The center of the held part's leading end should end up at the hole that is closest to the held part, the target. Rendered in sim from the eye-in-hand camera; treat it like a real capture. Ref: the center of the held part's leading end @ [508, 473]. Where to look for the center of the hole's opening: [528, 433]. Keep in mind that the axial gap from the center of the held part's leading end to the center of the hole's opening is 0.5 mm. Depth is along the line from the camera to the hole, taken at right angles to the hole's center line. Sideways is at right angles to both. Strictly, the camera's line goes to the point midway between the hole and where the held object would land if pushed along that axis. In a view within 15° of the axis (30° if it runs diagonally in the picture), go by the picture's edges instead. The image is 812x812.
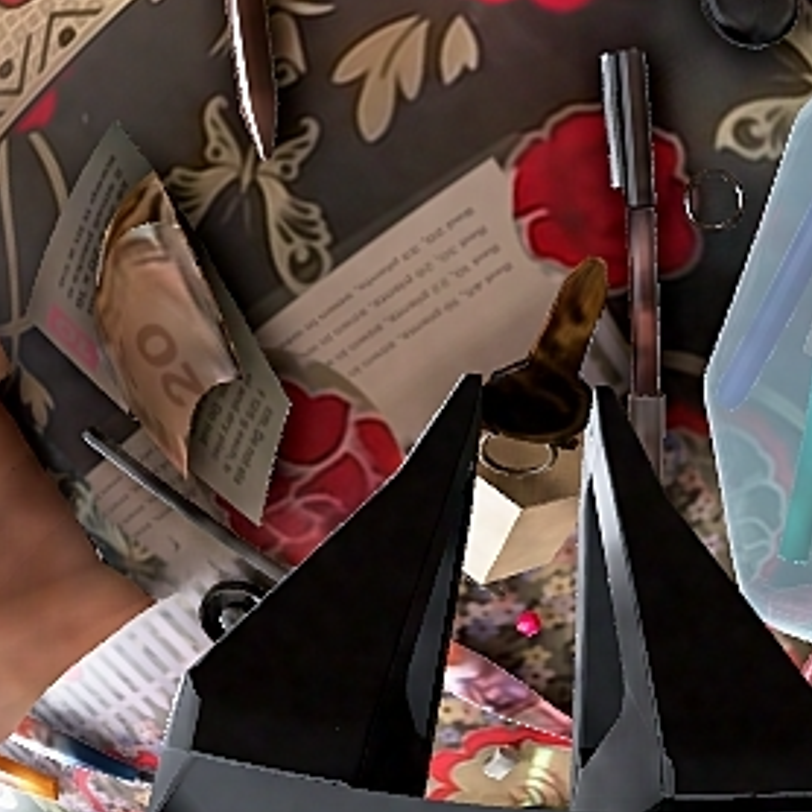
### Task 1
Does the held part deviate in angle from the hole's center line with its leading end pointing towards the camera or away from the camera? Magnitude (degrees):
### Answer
1 degree towards

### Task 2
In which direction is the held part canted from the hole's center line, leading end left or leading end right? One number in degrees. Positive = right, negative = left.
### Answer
1

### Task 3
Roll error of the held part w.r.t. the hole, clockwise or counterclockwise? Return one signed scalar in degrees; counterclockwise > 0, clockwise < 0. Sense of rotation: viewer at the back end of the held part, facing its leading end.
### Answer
-1

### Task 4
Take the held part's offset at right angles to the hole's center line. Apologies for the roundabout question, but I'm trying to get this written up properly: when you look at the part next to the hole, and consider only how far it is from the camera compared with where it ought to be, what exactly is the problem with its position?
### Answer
It's too close to the camera

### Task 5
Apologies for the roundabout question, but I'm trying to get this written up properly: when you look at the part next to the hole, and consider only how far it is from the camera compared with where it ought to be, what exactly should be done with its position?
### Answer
Move it farther from the camera

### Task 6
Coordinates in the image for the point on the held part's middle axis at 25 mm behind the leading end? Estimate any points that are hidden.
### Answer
[541, 394]

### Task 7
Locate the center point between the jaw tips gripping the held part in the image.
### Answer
[536, 403]

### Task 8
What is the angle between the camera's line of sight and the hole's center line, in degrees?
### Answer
39

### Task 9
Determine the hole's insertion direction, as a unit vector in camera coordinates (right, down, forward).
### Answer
[-0.22, 0.58, 0.78]

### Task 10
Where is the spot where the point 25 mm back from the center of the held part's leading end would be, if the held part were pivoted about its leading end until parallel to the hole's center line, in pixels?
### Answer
[542, 396]

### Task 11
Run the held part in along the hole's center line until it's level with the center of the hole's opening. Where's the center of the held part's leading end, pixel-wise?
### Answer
[507, 474]

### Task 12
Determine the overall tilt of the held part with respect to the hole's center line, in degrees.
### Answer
1
